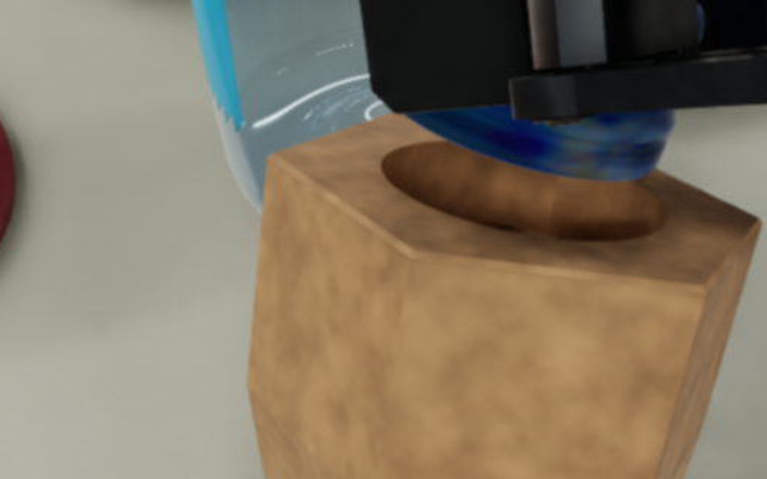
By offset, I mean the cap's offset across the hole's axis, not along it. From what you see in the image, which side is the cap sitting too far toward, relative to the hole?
The left
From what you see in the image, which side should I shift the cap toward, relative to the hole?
The right
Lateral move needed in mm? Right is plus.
1.8 mm
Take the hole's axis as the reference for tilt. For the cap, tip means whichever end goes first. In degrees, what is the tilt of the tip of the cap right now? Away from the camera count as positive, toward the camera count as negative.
+2°
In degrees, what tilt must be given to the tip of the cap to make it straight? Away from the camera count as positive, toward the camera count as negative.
-2°
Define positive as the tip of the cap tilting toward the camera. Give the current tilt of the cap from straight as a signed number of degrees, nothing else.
-2
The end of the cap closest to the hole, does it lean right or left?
It leans left.
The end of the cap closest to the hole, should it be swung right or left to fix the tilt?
It should be swung right.
